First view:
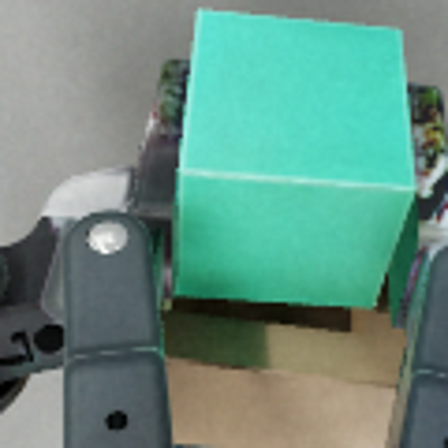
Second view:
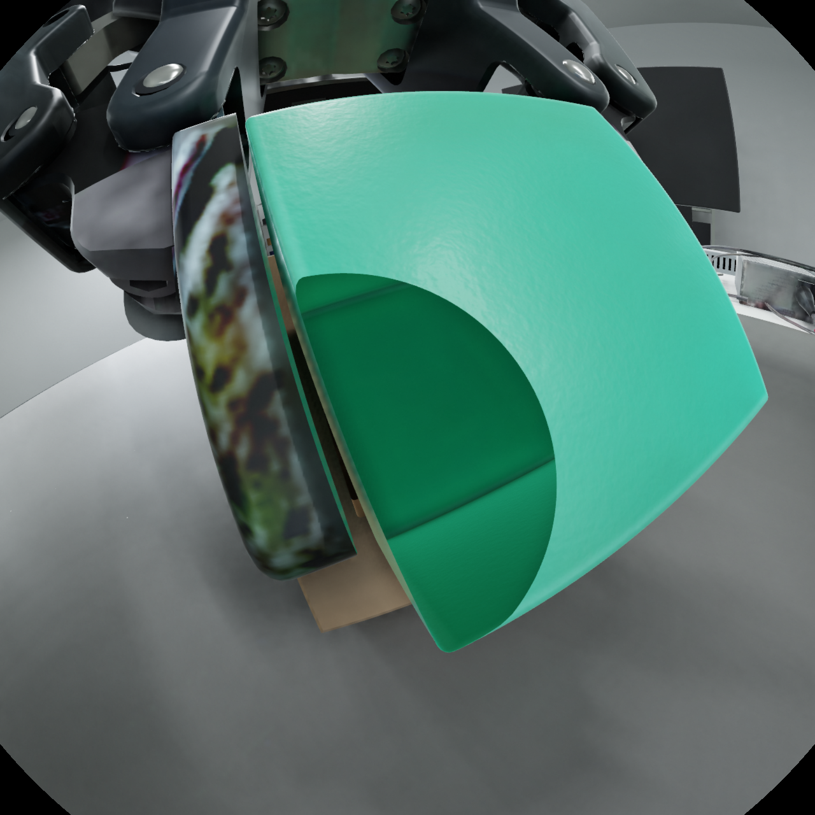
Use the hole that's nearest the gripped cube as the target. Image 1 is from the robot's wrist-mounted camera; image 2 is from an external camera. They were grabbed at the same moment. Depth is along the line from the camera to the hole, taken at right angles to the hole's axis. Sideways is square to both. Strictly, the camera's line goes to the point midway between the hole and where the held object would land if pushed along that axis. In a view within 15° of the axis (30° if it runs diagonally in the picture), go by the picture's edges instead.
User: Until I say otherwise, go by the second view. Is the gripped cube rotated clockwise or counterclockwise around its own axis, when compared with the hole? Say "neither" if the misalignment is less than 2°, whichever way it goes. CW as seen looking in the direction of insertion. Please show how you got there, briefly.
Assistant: Across its leading end, its midline runs from [397, 284] to [488, 493]
Matched to the hole, that would run from [404, 283] to [481, 496]
So it's rolled about 4° counterclockwise
Final answer: counterclockwise
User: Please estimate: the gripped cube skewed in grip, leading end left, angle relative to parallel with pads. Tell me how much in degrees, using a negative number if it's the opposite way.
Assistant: -3
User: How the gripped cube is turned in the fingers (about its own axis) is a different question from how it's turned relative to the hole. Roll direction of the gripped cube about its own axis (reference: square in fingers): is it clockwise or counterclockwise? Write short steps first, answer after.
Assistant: Across its leading end, its midline runs from [397, 284] to [488, 493]
Square in the fingers, that would run from [400, 284] to [485, 494]
So it's rolled about 2° counterclockwise
Final answer: counterclockwise
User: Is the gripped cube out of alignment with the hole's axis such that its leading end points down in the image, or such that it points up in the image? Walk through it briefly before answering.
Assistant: Leading end at [442, 383]
20 mm back along its center line: [494, 329]
If it were straight, that would be at [502, 351]
The difference has a component of 23.4 px up in the image
At about 10.32 px/mm, that's 23.4 / 10.32 = 2.3 mm
Its tail end leans asin(2.3 / 20) = 7° that way, so its leading end points down in the image
Final answer: down
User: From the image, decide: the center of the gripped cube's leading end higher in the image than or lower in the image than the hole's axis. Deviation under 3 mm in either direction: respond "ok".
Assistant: ok
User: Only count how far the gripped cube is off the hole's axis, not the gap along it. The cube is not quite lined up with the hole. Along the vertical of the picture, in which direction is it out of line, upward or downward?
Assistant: Downward
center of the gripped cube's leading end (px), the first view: [277, 220]
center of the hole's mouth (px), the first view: [273, 244]
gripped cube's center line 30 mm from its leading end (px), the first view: [296, 114]
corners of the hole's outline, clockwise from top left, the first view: [192, 165], [367, 188], [366, 335], [161, 310]
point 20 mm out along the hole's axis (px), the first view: [285, 169]
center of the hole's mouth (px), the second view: [431, 374]
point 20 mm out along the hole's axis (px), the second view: [480, 341]
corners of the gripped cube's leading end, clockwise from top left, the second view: [291, 317], [488, 262], [575, 446], [377, 543]
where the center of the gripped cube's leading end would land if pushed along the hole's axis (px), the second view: [434, 387]
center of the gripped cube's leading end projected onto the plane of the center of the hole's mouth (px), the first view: [274, 235]
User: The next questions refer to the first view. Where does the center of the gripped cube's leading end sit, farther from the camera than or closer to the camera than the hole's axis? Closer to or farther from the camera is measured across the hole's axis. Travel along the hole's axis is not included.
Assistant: farther
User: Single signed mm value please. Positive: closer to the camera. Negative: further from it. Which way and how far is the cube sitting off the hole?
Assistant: -2.1
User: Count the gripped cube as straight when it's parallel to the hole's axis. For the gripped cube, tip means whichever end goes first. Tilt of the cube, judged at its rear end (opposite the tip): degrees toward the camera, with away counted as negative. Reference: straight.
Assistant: 7°
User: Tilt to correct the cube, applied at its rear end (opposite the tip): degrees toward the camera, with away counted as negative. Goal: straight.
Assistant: -7°
